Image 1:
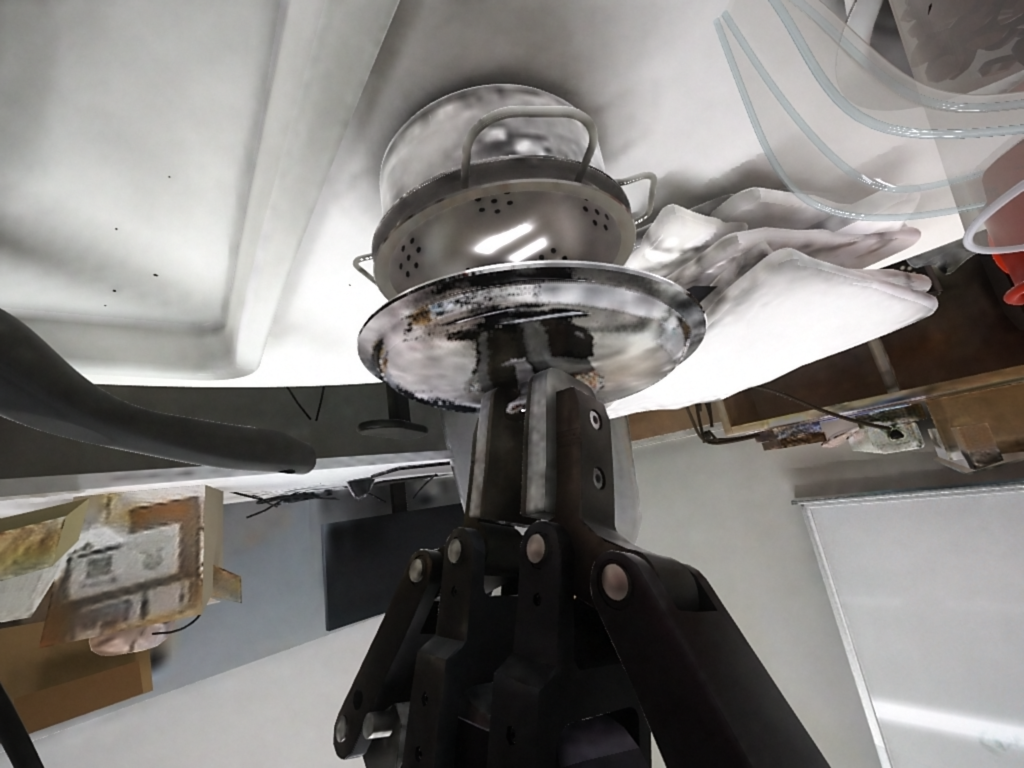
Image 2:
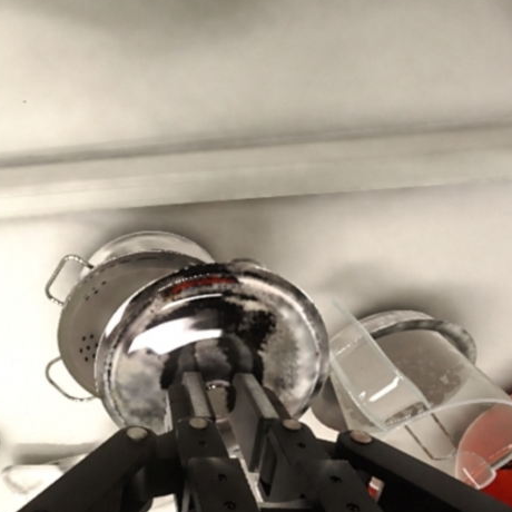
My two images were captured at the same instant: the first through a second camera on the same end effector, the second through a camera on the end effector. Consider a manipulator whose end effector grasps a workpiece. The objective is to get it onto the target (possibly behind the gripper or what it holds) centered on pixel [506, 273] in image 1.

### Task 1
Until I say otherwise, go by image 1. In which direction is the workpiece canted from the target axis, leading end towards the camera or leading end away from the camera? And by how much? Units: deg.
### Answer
away, 5°

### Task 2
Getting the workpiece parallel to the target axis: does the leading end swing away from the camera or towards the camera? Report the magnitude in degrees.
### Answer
towards, 5°

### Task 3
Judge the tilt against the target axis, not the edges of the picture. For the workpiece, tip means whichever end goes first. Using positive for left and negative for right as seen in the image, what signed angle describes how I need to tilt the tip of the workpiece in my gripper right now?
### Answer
6°

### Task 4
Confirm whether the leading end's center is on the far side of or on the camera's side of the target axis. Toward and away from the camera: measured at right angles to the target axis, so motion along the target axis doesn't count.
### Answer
camera's side

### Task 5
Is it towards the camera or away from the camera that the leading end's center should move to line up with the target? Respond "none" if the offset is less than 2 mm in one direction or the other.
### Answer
away
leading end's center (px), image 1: (529, 357)
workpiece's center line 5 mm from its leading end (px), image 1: (530, 373)
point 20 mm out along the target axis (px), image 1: (515, 320)
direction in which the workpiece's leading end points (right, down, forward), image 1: [-0.05, -0.95, 0.32]
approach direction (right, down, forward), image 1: [-0.16, -0.96, 0.24]
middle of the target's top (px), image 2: (152, 346)
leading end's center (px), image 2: (210, 375)
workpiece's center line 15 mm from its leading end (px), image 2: (215, 396)
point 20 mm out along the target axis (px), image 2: (154, 371)
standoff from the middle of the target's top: 44.9 mm
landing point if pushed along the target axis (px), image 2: (198, 315)
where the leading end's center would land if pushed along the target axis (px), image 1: (506, 227)

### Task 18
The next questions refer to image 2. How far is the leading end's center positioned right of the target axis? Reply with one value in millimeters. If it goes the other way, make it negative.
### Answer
25.2

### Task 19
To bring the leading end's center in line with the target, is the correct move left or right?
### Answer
left

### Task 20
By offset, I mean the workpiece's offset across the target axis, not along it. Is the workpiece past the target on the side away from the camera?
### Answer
No
